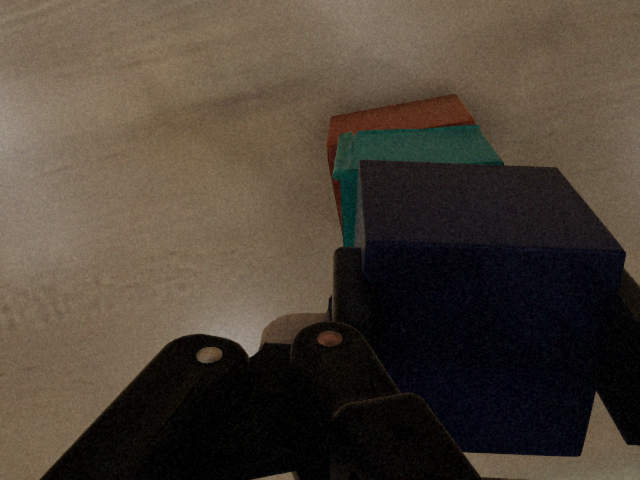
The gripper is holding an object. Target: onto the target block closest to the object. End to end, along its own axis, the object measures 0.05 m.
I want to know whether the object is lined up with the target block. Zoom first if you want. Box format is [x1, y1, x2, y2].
[240, 70, 590, 420]
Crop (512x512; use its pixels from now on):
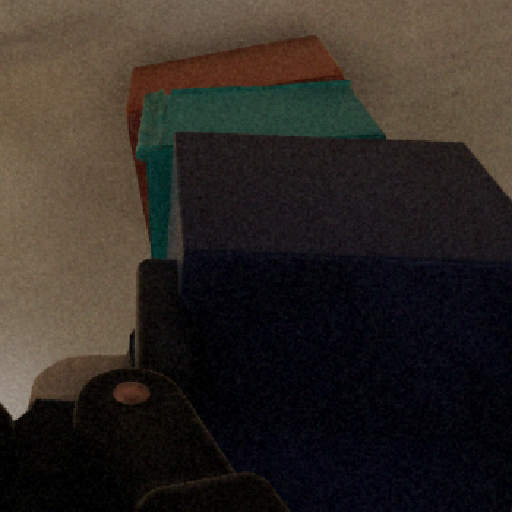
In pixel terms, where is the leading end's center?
(304, 266)
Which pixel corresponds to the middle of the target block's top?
(262, 252)
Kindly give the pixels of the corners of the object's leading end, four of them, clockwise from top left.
(174, 129), (465, 141), (422, 389), (159, 378)
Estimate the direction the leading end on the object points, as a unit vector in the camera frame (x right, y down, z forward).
[0.03, -0.41, 0.91]
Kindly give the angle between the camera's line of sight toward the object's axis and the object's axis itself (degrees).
27°
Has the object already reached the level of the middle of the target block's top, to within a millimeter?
No
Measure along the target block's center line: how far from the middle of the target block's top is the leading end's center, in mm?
12.0 mm
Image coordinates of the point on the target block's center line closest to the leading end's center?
(267, 276)
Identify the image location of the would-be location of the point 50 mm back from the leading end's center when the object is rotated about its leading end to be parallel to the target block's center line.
(345, 398)
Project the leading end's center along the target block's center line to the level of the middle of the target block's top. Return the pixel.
(297, 243)
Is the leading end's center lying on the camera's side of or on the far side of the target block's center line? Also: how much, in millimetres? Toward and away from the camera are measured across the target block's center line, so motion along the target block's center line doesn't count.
Camera's side, 0.1 mm
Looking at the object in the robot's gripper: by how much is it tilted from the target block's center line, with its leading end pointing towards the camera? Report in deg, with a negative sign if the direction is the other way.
+4
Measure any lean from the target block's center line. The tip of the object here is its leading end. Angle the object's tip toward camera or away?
away
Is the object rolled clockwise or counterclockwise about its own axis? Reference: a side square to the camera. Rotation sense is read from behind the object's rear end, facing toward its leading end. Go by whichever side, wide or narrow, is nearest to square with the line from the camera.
Clockwise
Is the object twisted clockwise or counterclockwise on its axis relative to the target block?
Clockwise
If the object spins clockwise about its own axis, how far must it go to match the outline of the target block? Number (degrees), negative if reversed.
-6
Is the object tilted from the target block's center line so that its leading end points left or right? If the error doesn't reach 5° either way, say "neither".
neither
